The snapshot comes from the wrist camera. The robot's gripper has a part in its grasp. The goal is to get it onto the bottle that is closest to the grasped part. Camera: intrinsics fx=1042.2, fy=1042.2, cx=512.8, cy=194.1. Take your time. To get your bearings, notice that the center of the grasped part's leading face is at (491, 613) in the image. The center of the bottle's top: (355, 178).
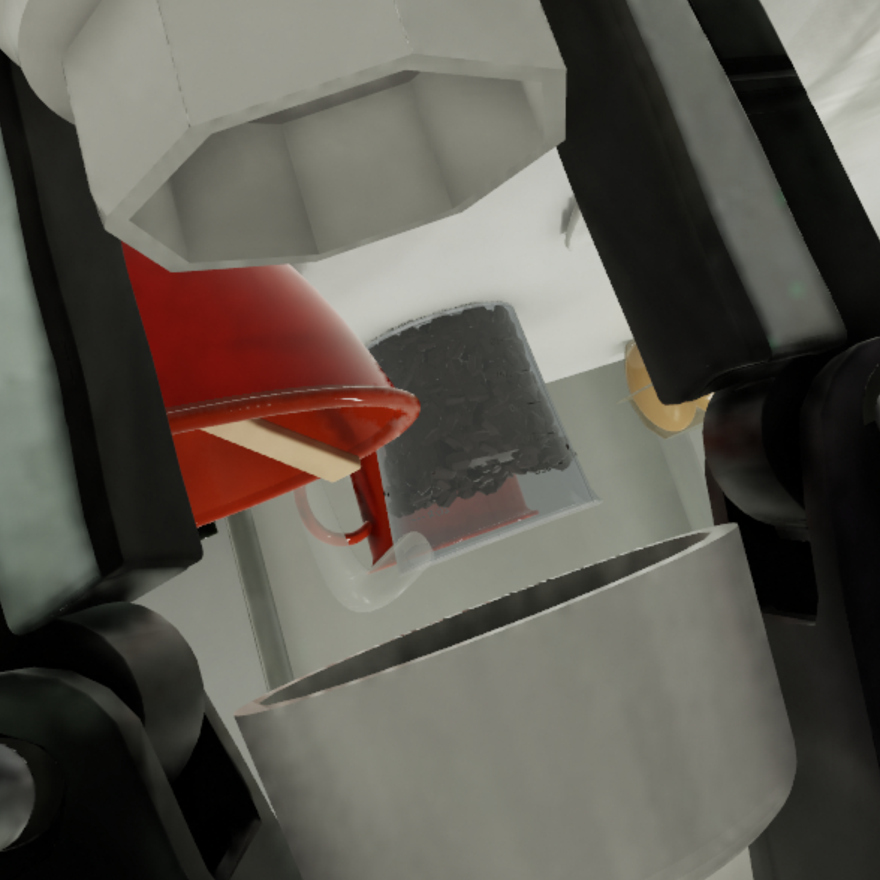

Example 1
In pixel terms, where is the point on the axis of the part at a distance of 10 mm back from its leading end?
(545, 780)
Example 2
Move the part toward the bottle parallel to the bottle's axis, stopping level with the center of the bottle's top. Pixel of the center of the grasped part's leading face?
(376, 243)
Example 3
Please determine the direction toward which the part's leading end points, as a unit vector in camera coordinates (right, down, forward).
[-0.33, -0.90, 0.30]
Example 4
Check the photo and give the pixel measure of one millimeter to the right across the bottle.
17.3
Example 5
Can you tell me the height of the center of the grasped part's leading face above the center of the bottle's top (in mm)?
25.7 mm
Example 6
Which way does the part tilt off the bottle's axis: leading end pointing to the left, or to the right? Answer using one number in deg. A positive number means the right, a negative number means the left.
0
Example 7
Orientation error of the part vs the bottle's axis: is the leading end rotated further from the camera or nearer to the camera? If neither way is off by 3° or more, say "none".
none
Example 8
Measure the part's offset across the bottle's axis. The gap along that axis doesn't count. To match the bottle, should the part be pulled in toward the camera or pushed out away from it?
Pulled in
